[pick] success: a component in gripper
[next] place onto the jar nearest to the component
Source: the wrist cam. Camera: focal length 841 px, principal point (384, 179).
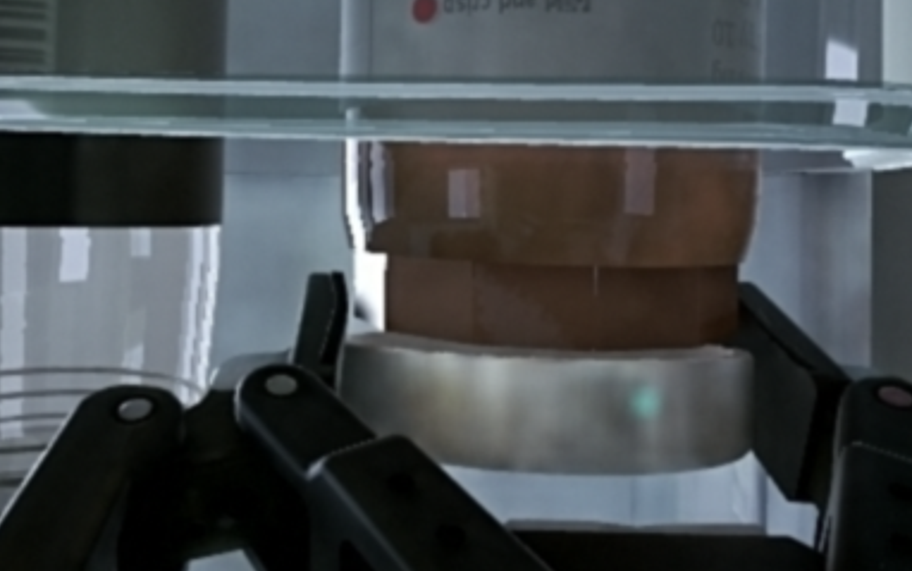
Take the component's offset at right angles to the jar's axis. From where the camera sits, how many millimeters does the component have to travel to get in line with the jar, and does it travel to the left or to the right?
0.9 mm, to the right
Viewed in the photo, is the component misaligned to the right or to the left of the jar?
Left
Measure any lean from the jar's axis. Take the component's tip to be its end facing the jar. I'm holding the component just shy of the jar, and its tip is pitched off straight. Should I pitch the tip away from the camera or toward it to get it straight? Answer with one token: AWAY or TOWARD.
TOWARD
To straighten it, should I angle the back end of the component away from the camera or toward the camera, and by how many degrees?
Away from the camera, 5 degrees
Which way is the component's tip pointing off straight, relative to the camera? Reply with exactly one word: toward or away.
away
